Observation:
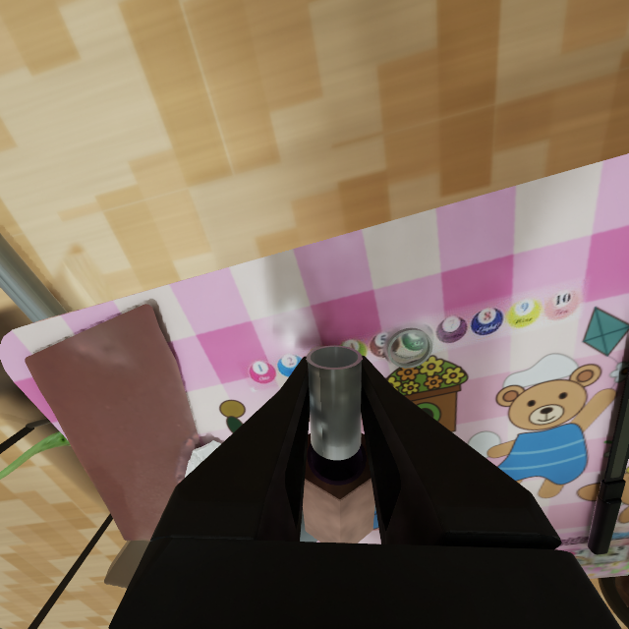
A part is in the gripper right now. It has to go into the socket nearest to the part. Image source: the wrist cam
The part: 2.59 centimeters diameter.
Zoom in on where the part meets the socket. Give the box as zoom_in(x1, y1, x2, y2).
zoom_in(270, 340, 450, 520)
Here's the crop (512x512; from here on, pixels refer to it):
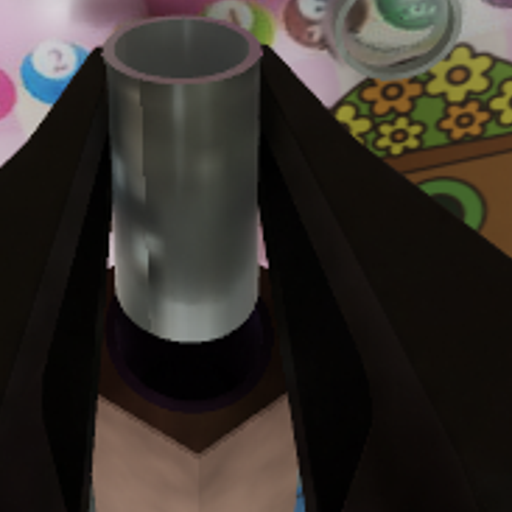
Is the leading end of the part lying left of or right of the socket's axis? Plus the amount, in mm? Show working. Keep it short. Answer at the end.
Leading end at (186, 280), socket at (188, 324)
Gap along the axis ≈ 6.9 mm
Pushed straight in, it lands at (186, 307)
Its miss has a component of 0.8 px left
Scale that way ≈ 5.42 px/mm
Offset = 0.8 / 5.42 = 0.1 mm
Final answer: Left, 0.1 mm
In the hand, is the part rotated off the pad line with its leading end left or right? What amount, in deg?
0°
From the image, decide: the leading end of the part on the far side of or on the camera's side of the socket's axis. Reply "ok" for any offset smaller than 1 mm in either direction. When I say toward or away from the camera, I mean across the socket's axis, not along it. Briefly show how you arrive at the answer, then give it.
Leading end at (186, 280), socket at (188, 324)
Gap along the axis ≈ 6.9 mm
Pushed straight in, it lands at (186, 307)
Its miss has a component of 17.3 px away from the camera
Scale that way ≈ 5.01 px/mm
Offset = 17.3 / 5.01 = 3.5 mm
Final answer: Far side
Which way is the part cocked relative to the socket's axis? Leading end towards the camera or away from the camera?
Towards
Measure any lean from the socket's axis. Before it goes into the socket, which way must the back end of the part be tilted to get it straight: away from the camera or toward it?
The back end must be tilted 7° toward the camera.
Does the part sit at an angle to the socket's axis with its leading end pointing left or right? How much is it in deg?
0°
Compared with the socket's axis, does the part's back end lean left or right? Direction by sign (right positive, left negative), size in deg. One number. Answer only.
0
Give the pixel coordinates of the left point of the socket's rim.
(115, 322)
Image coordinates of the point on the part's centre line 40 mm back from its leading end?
(182, 84)
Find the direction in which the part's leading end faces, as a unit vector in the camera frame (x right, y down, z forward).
[0.04, 0.97, 0.26]
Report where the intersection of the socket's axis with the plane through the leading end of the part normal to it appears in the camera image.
(187, 297)
